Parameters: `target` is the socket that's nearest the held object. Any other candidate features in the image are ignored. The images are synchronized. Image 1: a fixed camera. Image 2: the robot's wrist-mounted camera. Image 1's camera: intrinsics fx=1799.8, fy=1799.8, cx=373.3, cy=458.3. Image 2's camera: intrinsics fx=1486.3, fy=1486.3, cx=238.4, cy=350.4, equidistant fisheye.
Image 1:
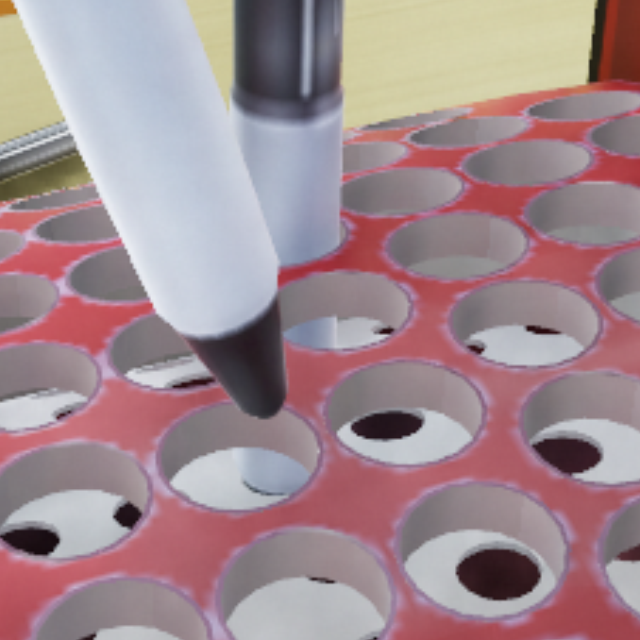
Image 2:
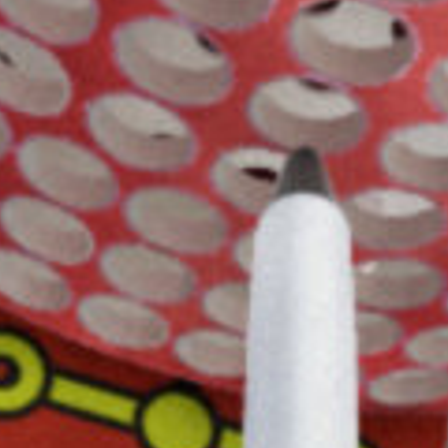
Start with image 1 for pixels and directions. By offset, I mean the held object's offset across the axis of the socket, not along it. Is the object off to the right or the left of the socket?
It's off to the right.

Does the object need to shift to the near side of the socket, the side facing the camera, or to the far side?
near

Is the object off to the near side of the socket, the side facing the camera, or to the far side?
far

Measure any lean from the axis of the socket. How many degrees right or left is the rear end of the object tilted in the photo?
16° left.
